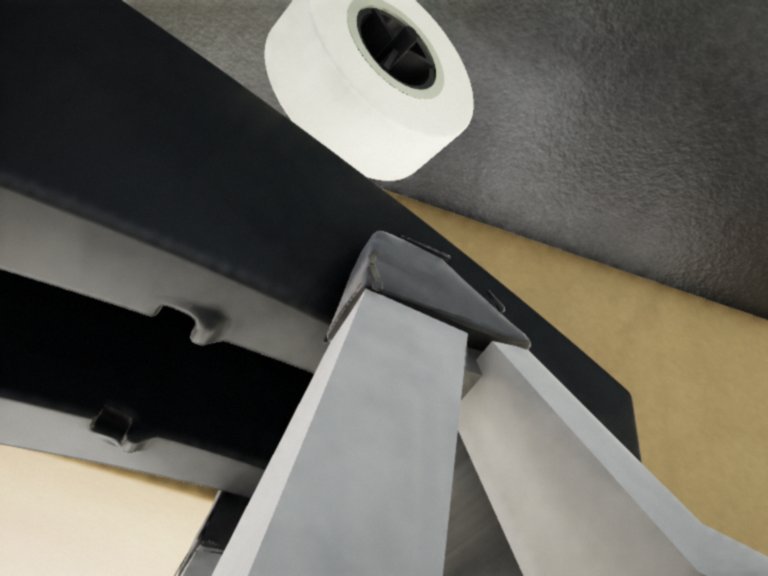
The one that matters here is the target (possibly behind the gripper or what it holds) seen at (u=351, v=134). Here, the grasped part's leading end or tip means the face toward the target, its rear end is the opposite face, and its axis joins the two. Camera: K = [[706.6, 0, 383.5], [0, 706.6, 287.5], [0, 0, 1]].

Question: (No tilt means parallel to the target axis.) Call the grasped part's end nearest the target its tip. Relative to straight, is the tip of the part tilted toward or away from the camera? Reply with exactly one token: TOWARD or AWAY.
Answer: AWAY
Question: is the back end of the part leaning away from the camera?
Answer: no
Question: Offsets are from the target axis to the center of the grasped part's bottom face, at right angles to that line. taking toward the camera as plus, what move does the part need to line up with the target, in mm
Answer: +8.4 mm
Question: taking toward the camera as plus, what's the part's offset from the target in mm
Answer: -8.4 mm
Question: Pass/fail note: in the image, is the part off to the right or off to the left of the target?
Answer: Off to the left
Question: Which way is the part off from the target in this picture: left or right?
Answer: left
